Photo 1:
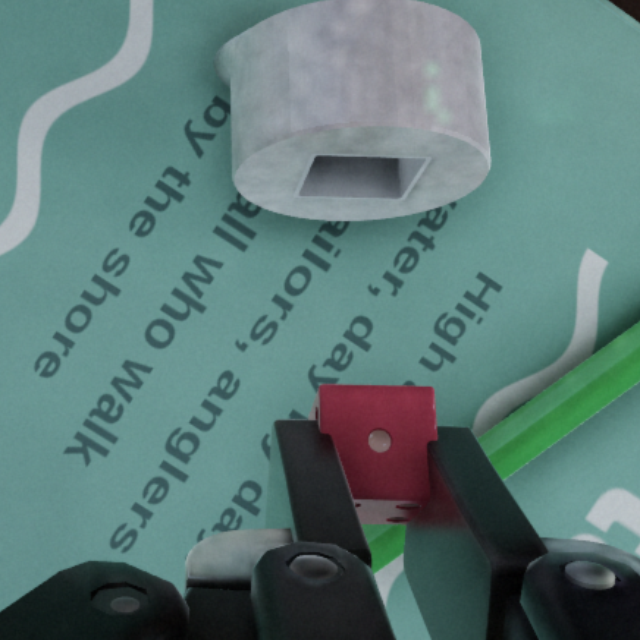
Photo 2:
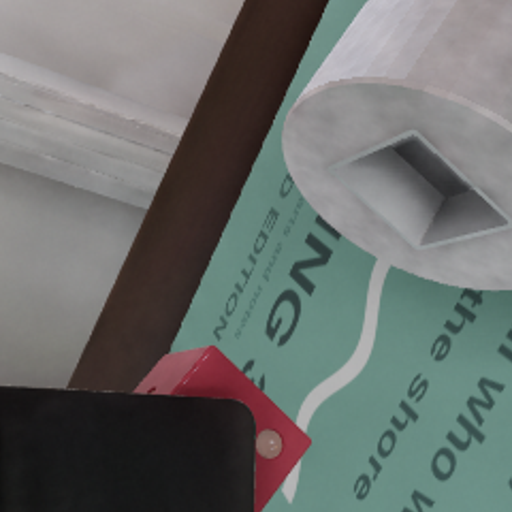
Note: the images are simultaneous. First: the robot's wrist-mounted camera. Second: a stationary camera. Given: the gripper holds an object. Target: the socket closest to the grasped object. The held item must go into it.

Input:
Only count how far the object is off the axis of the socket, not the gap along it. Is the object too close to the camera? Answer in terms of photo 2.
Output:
Yes.

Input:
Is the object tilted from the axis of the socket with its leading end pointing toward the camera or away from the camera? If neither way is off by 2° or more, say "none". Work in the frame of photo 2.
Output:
none

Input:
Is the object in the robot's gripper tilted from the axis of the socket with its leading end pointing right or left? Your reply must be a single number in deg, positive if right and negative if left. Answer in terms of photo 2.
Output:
6

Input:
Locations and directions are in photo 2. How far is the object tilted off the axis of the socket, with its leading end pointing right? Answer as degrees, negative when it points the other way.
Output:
6

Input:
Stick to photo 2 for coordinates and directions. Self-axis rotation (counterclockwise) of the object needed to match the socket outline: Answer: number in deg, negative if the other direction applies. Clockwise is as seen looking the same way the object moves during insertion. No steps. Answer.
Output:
-3

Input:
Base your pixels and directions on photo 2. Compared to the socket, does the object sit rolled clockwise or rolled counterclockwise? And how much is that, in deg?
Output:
Counterclockwise, 3°

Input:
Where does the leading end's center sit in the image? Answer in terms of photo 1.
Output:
[368, 401]

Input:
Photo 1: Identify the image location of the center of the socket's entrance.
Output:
[360, 178]

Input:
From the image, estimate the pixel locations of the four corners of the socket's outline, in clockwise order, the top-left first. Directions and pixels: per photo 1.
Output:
[315, 155], [427, 158], [400, 198], [297, 196]

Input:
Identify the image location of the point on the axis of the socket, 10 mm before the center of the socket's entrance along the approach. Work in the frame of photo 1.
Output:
[363, 242]

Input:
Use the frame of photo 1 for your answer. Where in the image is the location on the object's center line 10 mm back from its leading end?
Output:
[372, 475]

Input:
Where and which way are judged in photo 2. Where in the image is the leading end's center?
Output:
[235, 393]

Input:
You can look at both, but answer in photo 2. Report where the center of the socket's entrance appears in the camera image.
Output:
[415, 195]

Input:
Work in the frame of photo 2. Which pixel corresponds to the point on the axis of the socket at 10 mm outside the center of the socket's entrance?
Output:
[378, 256]

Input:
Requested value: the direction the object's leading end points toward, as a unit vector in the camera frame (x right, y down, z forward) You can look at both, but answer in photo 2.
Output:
[0.65, -0.70, 0.30]

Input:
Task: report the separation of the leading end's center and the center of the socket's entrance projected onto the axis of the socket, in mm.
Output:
34.1 mm

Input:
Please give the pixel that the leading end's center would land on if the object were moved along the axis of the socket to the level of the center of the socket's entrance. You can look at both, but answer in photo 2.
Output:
[377, 171]

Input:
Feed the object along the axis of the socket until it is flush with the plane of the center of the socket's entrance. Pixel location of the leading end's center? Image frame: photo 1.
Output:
[356, 164]

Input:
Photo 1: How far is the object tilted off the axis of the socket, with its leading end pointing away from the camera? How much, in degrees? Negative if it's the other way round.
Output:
6
